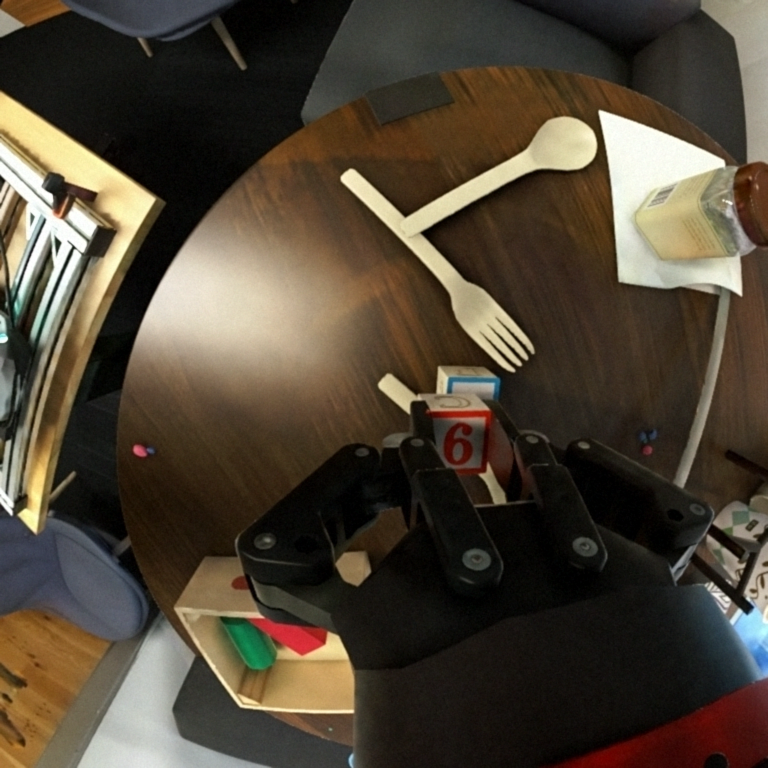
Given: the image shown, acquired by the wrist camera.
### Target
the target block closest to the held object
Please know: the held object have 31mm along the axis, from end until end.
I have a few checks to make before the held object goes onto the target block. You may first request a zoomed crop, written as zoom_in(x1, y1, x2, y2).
zoom_in(370, 350, 570, 550)
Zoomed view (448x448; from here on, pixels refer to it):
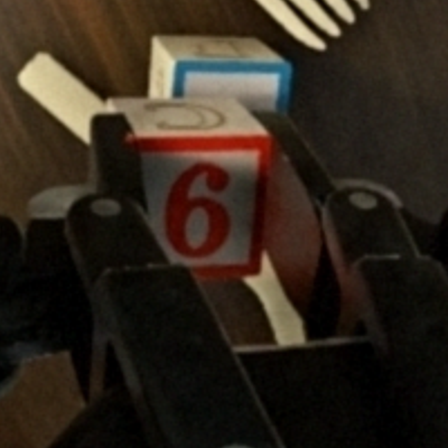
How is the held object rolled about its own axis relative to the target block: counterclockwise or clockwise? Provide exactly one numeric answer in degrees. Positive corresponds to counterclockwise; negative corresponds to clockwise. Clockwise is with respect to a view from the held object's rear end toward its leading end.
1
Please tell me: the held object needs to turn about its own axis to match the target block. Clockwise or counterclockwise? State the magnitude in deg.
clockwise, 1 deg
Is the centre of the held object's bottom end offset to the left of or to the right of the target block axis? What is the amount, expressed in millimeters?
left, 16.0 mm
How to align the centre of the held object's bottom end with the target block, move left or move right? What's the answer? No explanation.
right
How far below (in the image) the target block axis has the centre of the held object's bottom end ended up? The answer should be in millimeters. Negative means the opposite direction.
6.2
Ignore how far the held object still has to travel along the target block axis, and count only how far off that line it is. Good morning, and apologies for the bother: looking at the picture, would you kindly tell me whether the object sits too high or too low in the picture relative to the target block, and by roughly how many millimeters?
Too low, by 6.2 mm
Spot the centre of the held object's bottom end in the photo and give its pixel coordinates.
(168, 161)
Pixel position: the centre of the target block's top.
(228, 119)
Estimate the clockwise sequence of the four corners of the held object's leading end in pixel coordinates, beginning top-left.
(106, 96), (235, 96), (226, 220), (103, 222)
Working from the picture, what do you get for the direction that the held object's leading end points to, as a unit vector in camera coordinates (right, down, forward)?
[0.00, -0.22, 0.98]
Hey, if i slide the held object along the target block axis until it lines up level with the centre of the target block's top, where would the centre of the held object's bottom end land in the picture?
(161, 145)
